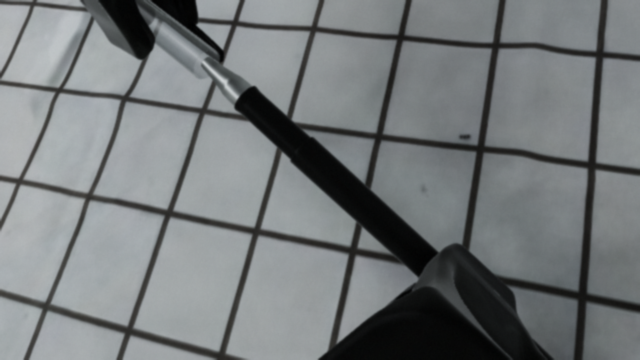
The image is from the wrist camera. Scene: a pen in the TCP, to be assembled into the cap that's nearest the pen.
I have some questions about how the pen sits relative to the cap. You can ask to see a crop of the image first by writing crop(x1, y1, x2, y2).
crop(110, 0, 280, 170)
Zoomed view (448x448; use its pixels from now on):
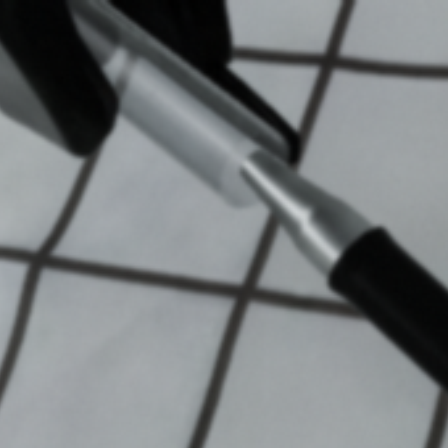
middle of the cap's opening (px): (254, 170)
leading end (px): (250, 161)
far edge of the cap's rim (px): (276, 186)
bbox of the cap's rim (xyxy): [221, 133, 286, 205]
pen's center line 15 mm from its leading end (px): (353, 254)
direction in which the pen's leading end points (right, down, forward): [-0.74, -0.67, 0.06]
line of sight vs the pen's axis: 67°
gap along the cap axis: 4.0 mm
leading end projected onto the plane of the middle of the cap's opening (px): (226, 142)
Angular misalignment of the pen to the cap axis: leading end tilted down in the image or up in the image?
up
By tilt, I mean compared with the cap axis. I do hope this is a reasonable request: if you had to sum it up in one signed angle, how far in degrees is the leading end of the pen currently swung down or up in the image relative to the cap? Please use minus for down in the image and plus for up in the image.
+4°
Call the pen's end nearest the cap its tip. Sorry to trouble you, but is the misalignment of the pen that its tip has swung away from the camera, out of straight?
No
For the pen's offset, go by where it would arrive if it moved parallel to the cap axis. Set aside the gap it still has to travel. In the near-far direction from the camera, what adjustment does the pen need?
Move it farther from the camera.
